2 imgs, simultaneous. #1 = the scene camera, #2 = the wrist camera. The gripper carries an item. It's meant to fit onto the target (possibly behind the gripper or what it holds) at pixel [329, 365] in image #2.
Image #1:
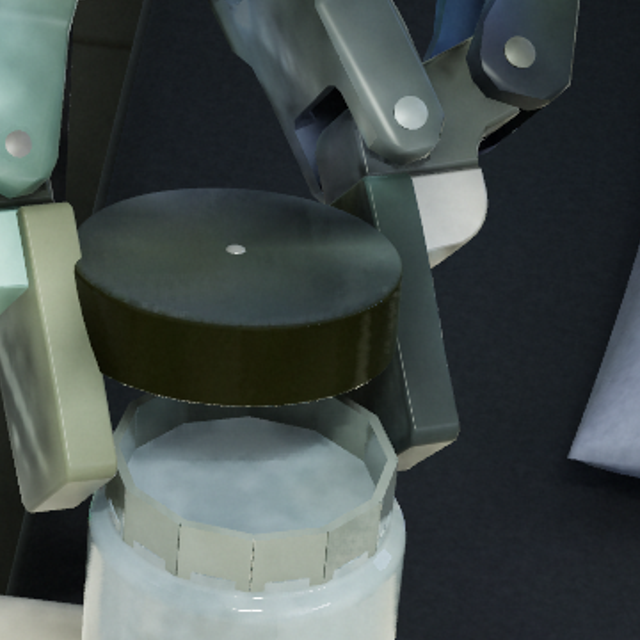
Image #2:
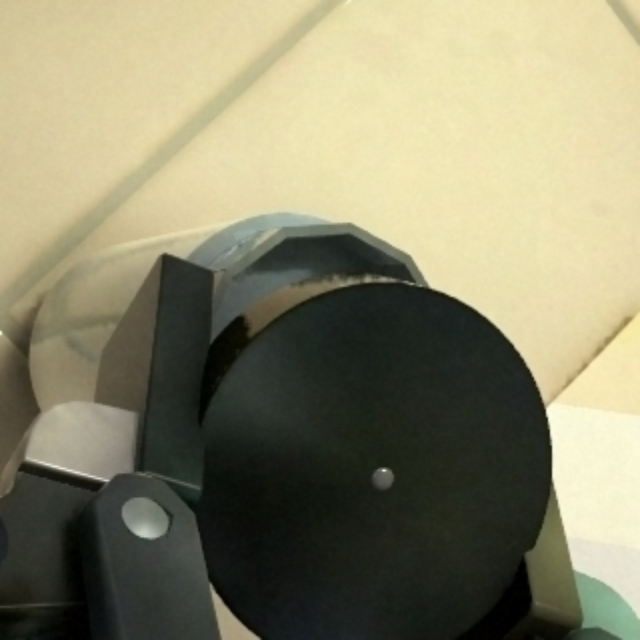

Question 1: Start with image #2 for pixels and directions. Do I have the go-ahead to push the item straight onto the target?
Not yet. Swing the item's tail end 9° toward the top of the picture and 5° away from the viewer, pivoting on its leading end. Shift the item 11 mm toward the top of the picture and 2 mm away from the viewer. Then guide it straight on.
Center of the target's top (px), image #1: (254,452)
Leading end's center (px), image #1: (230,335)
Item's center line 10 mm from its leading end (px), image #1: (234,266)
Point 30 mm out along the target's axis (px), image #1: (270,264)
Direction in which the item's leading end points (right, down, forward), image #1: [-0.05, 0.89, 0.46]
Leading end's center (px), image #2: (344,453)
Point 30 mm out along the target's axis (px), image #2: (447,371)
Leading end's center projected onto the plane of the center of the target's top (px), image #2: (304,446)
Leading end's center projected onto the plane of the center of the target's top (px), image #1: (224,405)
